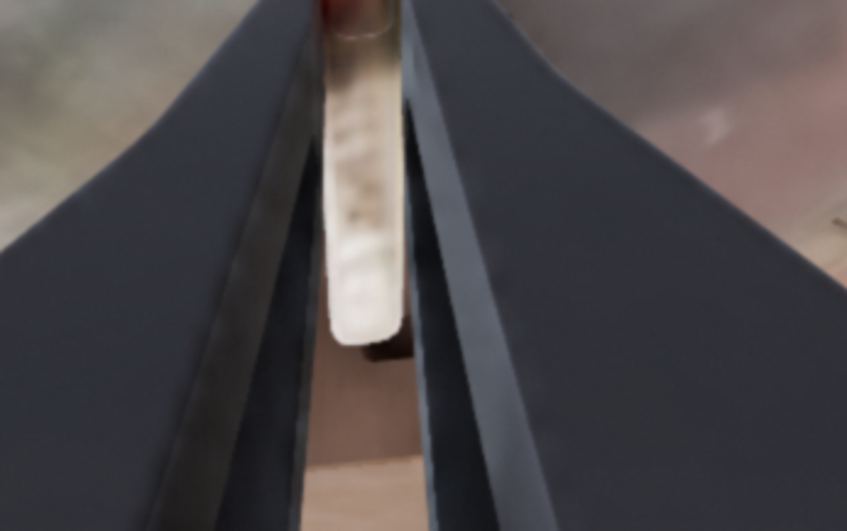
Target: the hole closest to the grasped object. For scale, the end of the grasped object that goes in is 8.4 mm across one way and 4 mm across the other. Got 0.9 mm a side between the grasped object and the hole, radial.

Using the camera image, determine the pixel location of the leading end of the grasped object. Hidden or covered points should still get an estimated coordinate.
(366, 330)
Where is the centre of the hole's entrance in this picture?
(397, 337)
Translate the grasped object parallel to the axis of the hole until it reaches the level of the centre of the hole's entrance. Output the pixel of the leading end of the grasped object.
(388, 410)
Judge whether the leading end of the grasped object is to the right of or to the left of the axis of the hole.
Left
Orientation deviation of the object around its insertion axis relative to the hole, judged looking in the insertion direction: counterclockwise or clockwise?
counterclockwise
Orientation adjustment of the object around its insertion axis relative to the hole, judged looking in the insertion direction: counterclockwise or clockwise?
clockwise
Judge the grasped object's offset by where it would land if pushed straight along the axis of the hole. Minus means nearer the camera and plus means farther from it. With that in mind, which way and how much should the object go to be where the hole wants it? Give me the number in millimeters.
+8.3 mm
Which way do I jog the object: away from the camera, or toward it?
away
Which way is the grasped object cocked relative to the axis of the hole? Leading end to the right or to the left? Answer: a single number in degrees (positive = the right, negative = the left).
-8
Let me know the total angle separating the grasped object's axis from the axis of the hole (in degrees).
8 deg
